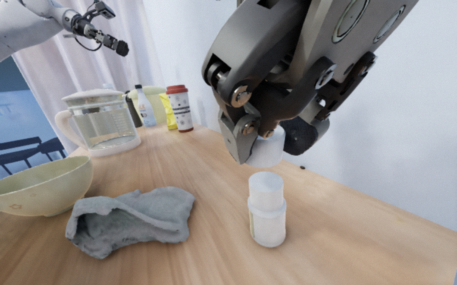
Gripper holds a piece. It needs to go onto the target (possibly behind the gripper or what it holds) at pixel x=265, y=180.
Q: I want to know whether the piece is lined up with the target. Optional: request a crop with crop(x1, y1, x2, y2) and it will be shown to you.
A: crop(200, 110, 300, 210)
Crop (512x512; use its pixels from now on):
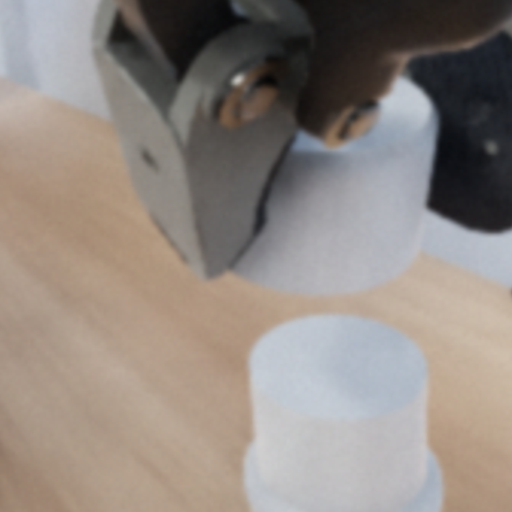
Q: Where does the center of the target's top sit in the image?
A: (335, 361)
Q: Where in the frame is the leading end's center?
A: (307, 227)
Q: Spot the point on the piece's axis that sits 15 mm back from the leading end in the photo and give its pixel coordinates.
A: (311, 150)
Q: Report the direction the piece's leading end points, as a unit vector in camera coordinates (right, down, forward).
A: [0.06, 0.87, 0.49]
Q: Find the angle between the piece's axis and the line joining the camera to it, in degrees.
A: 56 degrees
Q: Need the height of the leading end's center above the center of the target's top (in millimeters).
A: 29.0 mm
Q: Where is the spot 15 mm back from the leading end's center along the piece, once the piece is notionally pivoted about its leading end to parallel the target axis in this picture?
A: (302, 145)
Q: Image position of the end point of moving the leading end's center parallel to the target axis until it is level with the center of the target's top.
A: (314, 367)
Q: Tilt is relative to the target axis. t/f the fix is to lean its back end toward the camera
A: false
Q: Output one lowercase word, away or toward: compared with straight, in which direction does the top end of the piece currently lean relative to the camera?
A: toward
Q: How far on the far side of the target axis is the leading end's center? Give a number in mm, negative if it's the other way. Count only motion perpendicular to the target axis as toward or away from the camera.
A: -1.8
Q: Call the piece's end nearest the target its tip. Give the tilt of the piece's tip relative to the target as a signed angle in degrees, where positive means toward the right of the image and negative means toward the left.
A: -5°
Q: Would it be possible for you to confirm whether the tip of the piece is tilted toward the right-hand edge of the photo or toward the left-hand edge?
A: It is tilted toward the left-hand edge.
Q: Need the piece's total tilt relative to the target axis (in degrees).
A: 9 degrees
